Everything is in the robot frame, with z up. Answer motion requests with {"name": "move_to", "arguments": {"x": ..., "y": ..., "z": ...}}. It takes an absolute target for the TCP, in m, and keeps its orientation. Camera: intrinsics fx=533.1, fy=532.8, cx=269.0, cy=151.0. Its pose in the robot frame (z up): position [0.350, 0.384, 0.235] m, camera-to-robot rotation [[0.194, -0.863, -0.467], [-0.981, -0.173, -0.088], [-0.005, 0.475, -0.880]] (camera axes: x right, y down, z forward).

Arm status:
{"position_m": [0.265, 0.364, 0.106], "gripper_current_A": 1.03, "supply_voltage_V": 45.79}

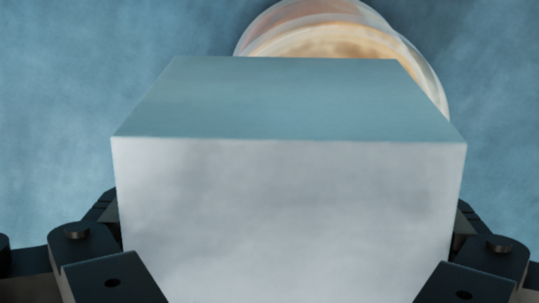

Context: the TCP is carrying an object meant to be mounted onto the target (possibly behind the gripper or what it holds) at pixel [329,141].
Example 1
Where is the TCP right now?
[0.265, 0.364, 0.106]

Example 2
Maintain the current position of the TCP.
{"name": "move_to", "arguments": {"x": 0.265, "y": 0.364, "z": 0.106}}
